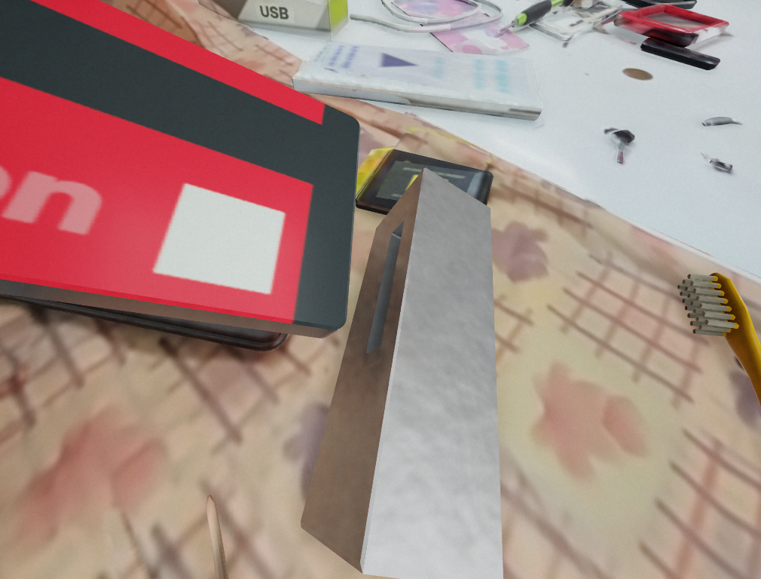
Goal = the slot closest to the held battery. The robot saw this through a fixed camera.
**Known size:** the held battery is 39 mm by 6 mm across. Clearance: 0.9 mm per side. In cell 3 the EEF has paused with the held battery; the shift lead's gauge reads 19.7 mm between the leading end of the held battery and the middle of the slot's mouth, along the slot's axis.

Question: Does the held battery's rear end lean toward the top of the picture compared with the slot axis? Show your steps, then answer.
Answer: Leading end at (348, 218)
30 mm back along its center line: (121, 147)
If it were straight, that would be at (145, 113)
The difference has a component of 42.0 px toward the bottom of the picture
At about 7.91 px/mm, that's 42.0 / 7.91 = 5.3 mm
Its rear end leans asin(5.3 / 30) = 10° that way, so its leading end points toward the top of the picture
Answer: no
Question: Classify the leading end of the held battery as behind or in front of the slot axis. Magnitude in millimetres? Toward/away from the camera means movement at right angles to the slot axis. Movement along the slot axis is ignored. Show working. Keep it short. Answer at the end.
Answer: Leading end at (348, 218), slot at (386, 280)
Gap along the axis ≈ 19.7 mm
Pushed straight in, it lands at (445, 268)
Its miss has a component of 45.7 px toward the viewer
Scale that way ≈ 1.68 px/mm
Offset = 45.7 / 1.68 = 27.2 mm
Answer: in front, 27.2 mm
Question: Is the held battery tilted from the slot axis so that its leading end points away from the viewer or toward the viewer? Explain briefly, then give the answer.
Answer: If it were straight, the held battery would be seen about 83° from end-on
It's seen about 75° from end-on
Its rear end leans 83 - 75 = 8° toward the viewer, so its leading end points away from the viewer
Answer: away
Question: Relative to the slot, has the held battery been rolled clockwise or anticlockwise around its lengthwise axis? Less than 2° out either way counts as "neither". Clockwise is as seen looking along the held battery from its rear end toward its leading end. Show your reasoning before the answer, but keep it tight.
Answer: Across its leading end, its midline runs from (339, 335) to (355, 132)
Matched to the slot, that would run from (343, 332) to (351, 140)
So it's rolled about 5° clockwise
Answer: clockwise
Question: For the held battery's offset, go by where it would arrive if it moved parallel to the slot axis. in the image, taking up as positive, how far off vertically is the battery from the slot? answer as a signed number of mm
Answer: +7.8 mm
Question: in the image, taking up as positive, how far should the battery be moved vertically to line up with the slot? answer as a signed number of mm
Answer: -7.8 mm
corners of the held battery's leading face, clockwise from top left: (362, 119), (346, 331), (331, 340), (349, 144)
